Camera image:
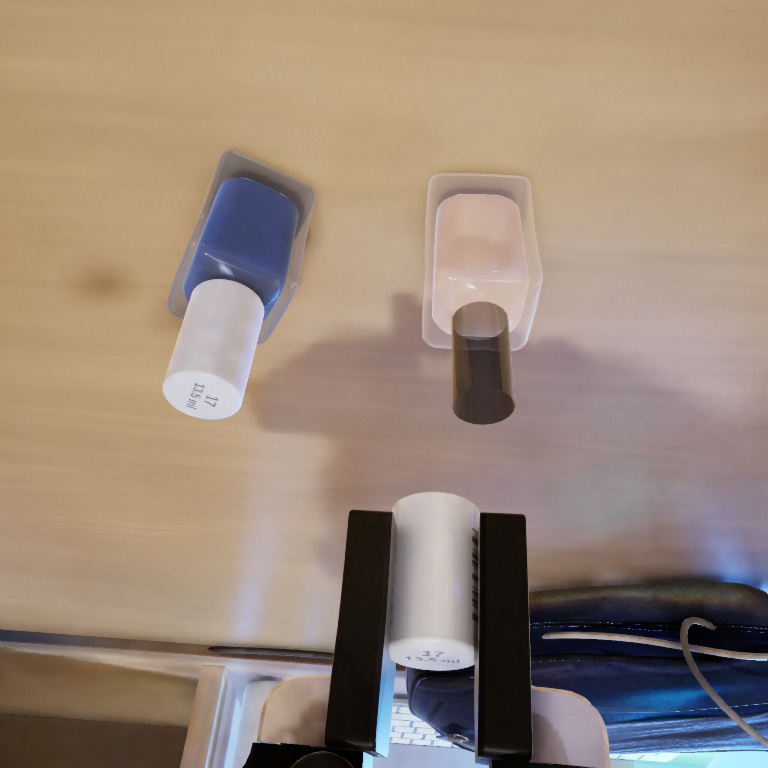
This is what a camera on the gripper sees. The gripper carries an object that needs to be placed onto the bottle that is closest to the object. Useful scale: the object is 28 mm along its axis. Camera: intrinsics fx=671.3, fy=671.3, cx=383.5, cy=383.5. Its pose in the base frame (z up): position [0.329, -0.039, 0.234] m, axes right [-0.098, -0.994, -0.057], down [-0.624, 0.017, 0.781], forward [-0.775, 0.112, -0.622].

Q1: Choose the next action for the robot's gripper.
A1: Move the object 10.0 mm right and 4.6 mm to the near side. Then guide it straight on.
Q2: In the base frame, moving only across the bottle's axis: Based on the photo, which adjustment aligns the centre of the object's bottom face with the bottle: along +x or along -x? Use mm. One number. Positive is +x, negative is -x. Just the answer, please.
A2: 4.6
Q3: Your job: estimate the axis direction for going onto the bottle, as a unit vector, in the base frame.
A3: [0.00, 0.00, -1.00]
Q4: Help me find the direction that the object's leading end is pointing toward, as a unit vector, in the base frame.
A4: [0.00, -0.01, -1.00]
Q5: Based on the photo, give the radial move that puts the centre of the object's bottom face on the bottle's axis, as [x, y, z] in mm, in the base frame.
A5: [4.6, -10.0, 0.0]
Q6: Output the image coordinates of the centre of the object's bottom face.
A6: (435, 513)
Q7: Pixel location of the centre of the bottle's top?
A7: (483, 407)
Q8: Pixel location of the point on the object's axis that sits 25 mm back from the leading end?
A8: (432, 642)
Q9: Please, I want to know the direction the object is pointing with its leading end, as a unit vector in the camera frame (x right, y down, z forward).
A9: [0.07, -0.78, 0.62]
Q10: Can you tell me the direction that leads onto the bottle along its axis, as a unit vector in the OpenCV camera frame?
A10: [0.06, -0.78, 0.62]
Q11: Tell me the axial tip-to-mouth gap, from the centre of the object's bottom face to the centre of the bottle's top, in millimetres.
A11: 22.4 mm
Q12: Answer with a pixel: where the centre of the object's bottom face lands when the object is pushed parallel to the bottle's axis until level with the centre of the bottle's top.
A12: (436, 420)
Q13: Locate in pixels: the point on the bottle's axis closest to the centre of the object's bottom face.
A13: (487, 501)
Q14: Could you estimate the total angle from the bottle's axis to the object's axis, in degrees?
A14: 1 deg
